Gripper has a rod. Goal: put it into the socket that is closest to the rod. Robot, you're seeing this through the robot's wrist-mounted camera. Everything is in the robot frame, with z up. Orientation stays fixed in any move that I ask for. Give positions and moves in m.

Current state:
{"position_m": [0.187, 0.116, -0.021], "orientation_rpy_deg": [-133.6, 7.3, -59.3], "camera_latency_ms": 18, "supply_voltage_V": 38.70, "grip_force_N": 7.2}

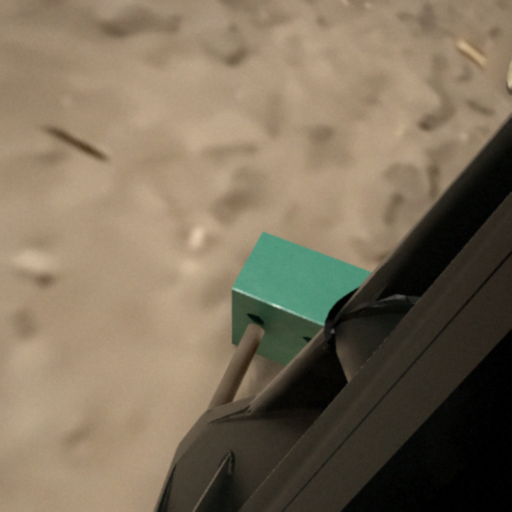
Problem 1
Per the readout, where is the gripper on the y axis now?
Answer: 0.116 m
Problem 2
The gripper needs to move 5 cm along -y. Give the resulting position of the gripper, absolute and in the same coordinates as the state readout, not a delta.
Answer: [0.187, 0.066, -0.021]
